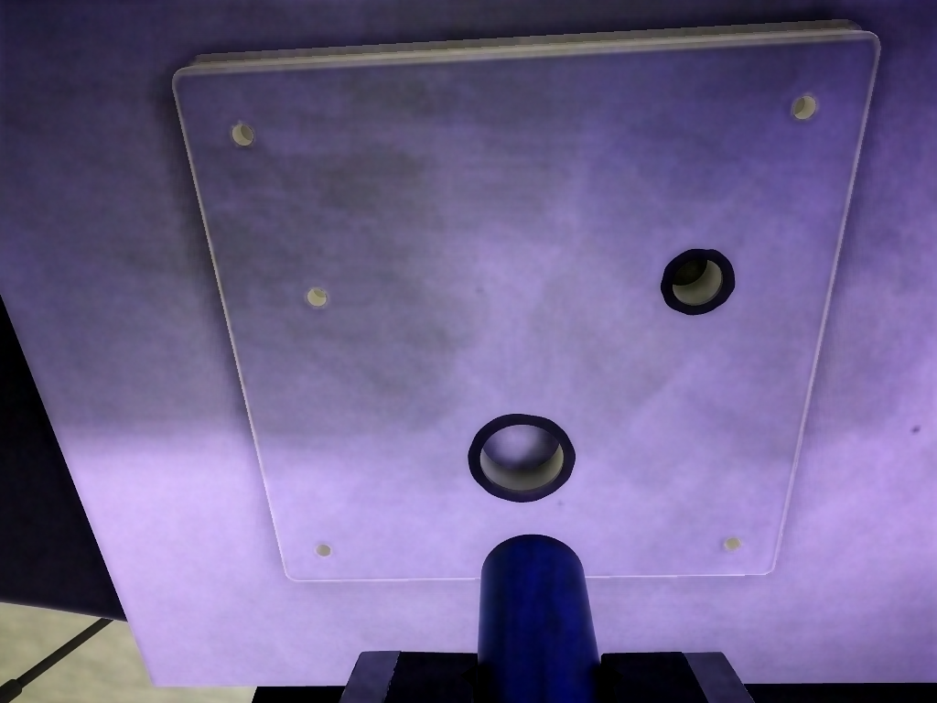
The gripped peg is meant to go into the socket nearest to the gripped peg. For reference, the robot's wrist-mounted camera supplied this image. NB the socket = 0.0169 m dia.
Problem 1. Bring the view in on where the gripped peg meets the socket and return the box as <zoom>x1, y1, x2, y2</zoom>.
<zoom>220, 213, 710, 703</zoom>
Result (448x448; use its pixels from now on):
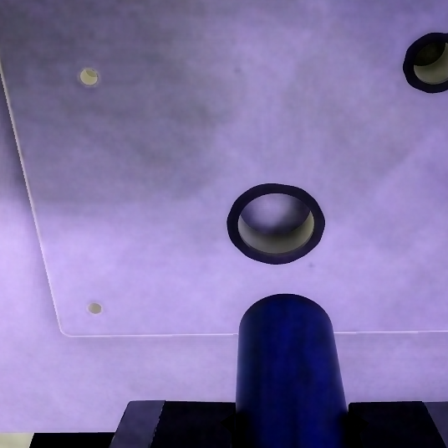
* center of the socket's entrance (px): [275, 225]
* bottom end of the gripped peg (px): [285, 331]
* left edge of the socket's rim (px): [237, 227]
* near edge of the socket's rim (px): [273, 193]
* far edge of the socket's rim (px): [278, 256]
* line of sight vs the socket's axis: 36 deg
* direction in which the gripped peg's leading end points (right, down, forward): [0.05, -0.33, 0.94]
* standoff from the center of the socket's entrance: 34.9 mm
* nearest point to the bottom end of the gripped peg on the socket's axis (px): [283, 344]
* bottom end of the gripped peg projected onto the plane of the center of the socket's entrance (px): [277, 214]

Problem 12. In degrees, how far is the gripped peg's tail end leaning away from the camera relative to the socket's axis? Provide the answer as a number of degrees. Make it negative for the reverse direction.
-7

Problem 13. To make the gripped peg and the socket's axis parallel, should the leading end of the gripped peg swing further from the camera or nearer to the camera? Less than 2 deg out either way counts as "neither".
nearer

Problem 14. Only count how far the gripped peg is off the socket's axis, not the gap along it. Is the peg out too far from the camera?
No

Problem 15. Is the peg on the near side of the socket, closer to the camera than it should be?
Yes
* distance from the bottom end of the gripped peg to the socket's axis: 3.0 mm
